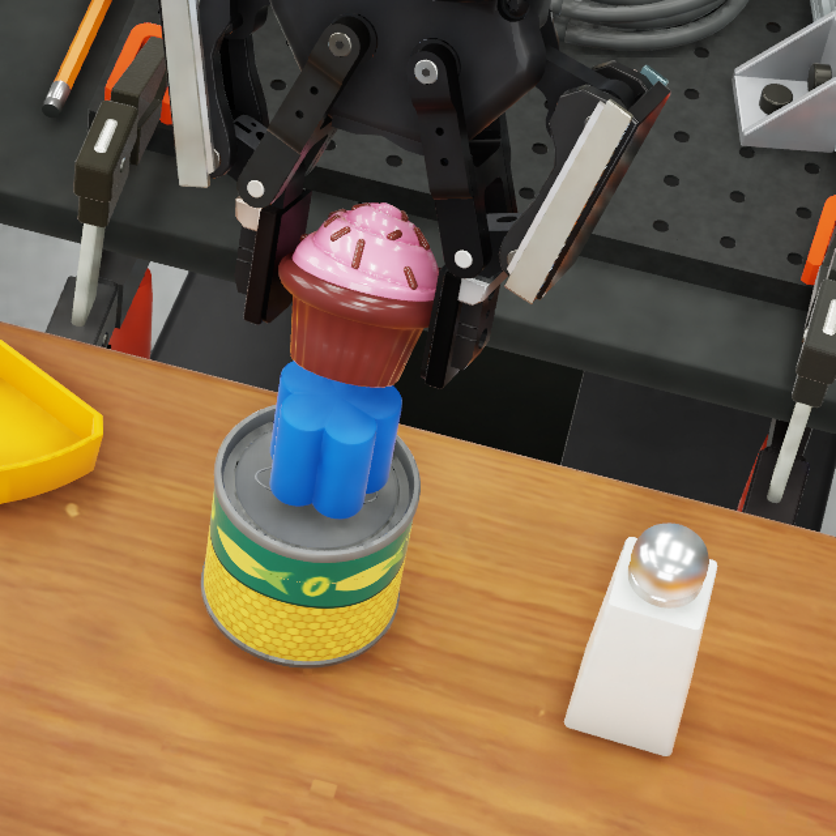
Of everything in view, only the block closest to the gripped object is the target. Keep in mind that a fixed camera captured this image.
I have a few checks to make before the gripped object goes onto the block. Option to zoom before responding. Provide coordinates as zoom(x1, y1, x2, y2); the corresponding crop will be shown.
zoom(130, 120, 540, 530)
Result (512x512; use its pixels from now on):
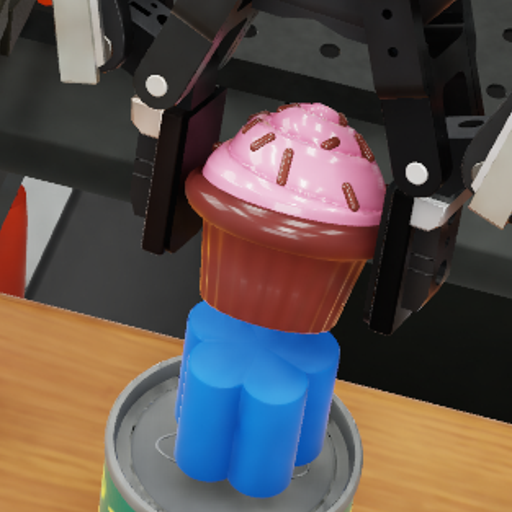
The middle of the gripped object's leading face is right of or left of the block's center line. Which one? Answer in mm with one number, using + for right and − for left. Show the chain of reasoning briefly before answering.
Lower end at (266, 310), block at (259, 343)
Gap along the axis ≈ 11.8 mm
Pushed straight on, it lands at (261, 343)
Its miss has a component of 1.4 px right
Scale that way ≈ 4.16 px/mm
Offset = 1.4 / 4.16 = 0.3 mm
Final answer: 0.3
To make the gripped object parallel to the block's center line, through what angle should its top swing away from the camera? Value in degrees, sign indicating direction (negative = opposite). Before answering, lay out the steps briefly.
If it were straight, the gripped object would be seen about 43° from end-on
It's seen about 75° from end-on
Its top leans 75 - 43 = 32° away from the camera, so its lower end points toward the camera
Final answer: -32
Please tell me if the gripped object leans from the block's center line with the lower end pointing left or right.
Left
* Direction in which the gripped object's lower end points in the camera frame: [-0.25, 0.93, 0.26]
